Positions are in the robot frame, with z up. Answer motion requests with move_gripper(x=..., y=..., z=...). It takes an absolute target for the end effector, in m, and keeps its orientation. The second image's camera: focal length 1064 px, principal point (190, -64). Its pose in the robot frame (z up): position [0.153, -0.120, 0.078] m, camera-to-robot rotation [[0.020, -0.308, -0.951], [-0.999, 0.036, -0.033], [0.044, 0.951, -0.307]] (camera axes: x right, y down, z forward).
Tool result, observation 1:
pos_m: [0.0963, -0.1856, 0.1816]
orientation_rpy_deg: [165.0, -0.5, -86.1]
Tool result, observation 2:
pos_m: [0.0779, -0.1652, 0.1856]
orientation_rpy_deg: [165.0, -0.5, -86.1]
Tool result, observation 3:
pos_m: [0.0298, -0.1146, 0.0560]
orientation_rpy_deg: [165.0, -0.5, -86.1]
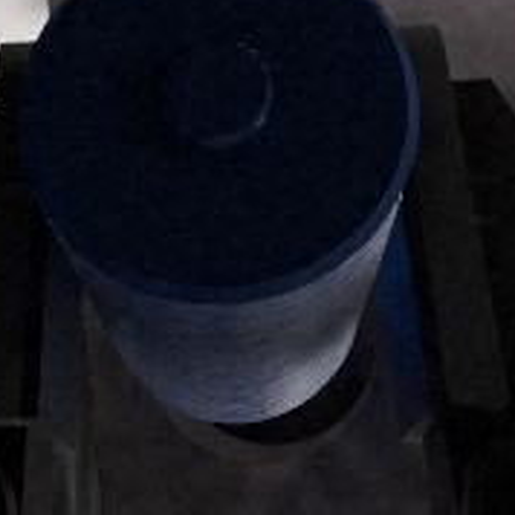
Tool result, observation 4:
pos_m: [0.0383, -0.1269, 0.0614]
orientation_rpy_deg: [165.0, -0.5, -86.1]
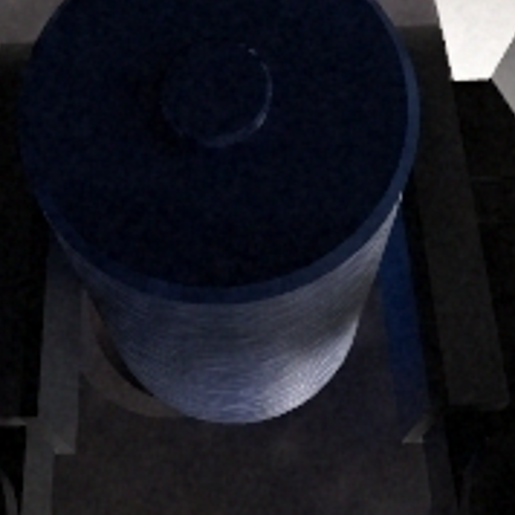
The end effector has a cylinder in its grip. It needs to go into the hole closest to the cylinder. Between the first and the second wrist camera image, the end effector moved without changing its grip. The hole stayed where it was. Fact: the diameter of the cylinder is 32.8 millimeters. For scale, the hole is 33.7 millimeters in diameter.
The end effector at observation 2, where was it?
[0.0779, -0.1652, 0.1856]
